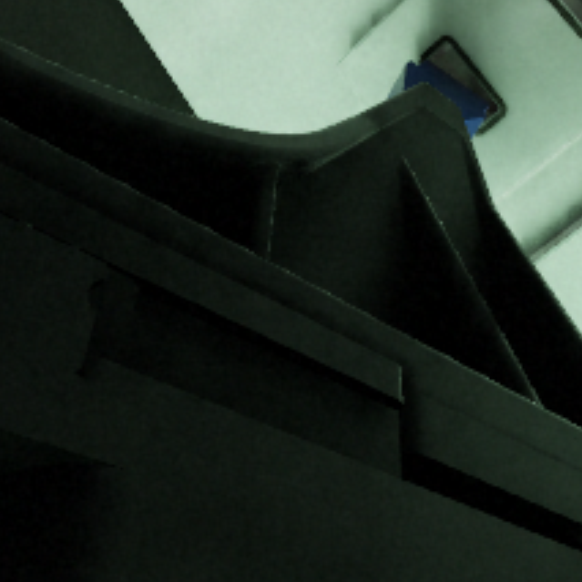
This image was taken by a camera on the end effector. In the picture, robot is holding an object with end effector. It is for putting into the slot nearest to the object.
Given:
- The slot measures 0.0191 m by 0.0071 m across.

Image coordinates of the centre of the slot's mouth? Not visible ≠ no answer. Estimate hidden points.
(461, 84)

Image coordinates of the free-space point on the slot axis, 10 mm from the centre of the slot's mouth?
(445, 95)

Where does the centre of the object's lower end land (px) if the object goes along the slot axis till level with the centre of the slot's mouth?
(453, 91)

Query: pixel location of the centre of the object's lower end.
(451, 92)

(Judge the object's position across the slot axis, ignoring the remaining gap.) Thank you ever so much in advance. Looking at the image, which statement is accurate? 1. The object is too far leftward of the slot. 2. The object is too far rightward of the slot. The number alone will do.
1

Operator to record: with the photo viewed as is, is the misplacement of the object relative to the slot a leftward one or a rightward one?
Leftward

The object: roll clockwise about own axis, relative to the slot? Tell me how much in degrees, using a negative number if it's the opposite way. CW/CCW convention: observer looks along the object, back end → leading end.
-17

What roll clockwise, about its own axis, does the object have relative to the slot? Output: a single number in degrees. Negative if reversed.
-17

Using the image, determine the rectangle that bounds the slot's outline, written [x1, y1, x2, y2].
[426, 43, 498, 126]

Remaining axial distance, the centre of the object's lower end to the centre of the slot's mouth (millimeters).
1.3 mm

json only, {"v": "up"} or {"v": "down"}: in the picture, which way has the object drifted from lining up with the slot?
{"v": "down"}

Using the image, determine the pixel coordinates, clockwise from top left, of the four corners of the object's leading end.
(426, 58), (490, 103), (477, 126), (413, 81)

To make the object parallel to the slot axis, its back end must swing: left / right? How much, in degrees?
2° left

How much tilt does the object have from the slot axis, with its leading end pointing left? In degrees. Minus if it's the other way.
2
